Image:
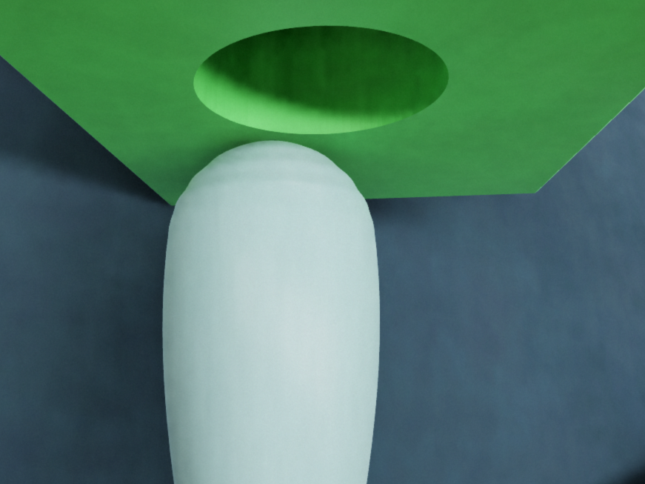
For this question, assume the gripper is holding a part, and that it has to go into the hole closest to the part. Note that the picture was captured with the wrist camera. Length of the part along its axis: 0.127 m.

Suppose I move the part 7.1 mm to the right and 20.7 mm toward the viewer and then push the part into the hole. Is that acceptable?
Yes. It's already straight, so go ahead.
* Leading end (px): [272, 145]
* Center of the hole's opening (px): [320, 89]
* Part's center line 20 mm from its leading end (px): [271, 267]
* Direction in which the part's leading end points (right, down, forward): [-0.01, -0.93, 0.37]
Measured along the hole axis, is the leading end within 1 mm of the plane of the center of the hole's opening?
Yes
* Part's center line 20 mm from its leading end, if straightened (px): [271, 267]
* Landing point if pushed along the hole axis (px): [272, 145]
